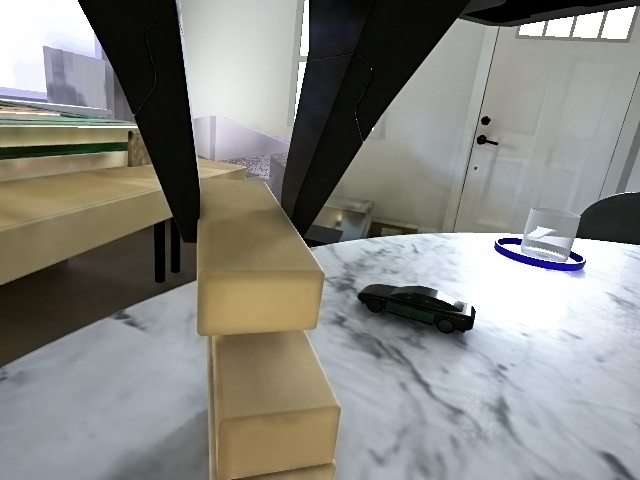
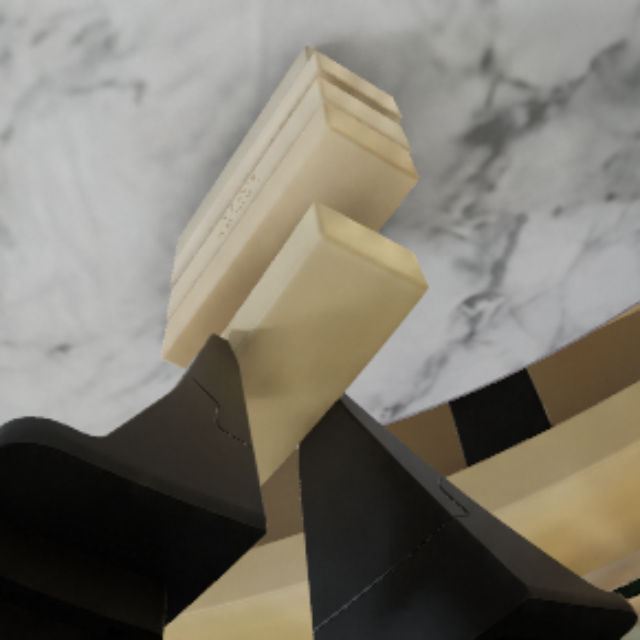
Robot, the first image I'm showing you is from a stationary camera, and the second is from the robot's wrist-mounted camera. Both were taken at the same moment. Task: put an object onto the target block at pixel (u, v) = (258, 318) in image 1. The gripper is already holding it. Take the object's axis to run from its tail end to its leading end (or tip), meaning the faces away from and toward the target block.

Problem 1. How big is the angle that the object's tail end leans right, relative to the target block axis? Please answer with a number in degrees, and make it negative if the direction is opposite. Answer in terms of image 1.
1

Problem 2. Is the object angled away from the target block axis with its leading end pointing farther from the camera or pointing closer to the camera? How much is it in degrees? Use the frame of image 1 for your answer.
farther, 4°

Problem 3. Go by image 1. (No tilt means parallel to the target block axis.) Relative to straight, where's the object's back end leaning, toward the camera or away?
It's leaning toward the camera.

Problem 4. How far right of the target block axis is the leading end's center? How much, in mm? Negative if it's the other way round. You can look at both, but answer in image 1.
-6

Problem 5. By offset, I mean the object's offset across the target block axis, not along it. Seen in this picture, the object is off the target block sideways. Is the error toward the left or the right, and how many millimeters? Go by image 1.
Toward the left, 6 mm

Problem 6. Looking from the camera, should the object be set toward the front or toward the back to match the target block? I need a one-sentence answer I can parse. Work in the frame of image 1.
It should be set toward the front.

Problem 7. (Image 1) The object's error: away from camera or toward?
Away from the camera.

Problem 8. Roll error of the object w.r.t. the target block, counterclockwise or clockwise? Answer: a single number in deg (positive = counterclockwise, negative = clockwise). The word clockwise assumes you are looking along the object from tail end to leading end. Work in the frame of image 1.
1

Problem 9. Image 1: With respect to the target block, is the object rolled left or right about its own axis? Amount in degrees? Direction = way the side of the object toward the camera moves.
right, 1°
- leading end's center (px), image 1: (241, 257)
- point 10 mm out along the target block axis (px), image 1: (260, 284)
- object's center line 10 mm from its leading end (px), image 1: (243, 224)
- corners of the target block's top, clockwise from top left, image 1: (210, 268), (277, 267), (345, 407), (217, 424)
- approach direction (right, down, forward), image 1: [-0.10, 0.95, 0.29]
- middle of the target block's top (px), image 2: (280, 278)
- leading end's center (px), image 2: (267, 359)
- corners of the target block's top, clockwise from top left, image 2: (328, 122), (423, 178), (242, 397), (157, 359)
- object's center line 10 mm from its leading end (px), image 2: (269, 388)
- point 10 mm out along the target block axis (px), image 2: (281, 305)
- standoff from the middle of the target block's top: 13 mm
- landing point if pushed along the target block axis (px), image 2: (267, 321)
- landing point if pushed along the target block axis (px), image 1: (239, 299)
